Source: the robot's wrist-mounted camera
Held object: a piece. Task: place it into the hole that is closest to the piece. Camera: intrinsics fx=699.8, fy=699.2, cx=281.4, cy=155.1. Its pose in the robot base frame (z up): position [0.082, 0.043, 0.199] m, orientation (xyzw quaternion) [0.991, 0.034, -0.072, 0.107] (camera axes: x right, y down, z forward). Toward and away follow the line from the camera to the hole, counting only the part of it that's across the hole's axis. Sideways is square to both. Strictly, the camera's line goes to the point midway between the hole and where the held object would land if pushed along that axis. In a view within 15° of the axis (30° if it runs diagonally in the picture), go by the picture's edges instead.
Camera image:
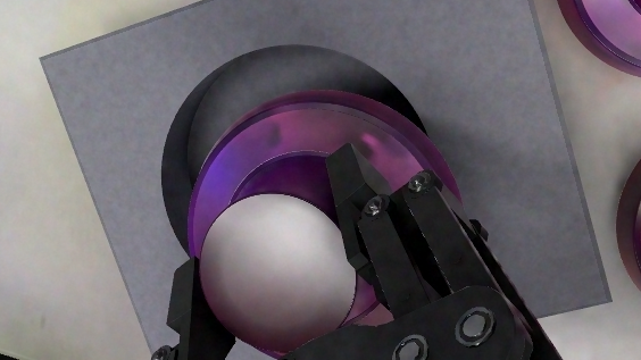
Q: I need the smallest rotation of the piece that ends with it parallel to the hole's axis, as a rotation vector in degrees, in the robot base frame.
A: [6, 8, 0]
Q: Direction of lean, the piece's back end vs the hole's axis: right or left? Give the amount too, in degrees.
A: left, 9 degrees
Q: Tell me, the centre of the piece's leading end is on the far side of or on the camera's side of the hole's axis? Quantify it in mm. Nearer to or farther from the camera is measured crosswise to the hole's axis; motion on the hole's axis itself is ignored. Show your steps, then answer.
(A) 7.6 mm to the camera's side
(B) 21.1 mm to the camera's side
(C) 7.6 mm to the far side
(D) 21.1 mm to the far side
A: Leading end at (321, 230), hole at (295, 184)
Gap along the axis ≈ 6.5 mm
Pushed straight in, it lands at (323, 223)
Its miss has a component of 25.1 px away from the camera
Scale that way ≈ 3.29 px/mm
Offset = 25.1 / 3.29 = 7.6 mm
So: C
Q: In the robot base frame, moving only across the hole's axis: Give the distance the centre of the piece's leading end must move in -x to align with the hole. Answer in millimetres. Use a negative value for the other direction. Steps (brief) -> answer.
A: Move right ≈ -11.9 mm, along [0.95, -0.31, 0.00]
Move away from the camera ≈ -7.6 mm, along [-0.31, -0.95, 0.00]
x: -11.9 × 0.95 + -7.6 × -0.31 = -8.9 mm
So: +8.9
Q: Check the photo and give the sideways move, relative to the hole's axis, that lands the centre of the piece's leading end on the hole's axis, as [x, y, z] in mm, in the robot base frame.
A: [-9.0, 10.9, 0.0]
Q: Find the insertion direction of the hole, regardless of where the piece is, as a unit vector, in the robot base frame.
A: [0.00, 0.00, -1.00]
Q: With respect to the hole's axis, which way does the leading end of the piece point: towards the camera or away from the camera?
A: away
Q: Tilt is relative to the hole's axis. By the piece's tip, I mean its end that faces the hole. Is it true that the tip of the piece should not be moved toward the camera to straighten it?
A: No
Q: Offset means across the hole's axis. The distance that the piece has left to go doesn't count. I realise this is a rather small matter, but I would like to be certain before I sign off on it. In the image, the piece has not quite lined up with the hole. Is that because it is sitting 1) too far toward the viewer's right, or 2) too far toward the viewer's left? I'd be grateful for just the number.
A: 1
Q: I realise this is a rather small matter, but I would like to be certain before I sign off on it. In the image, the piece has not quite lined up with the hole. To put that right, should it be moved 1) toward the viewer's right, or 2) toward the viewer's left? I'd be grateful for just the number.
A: 2
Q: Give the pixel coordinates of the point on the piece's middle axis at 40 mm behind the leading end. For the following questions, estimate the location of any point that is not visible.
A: (283, 266)
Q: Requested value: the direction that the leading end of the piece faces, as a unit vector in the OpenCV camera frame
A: [0.27, -0.10, 0.96]
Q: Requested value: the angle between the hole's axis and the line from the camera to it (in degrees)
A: 16 degrees
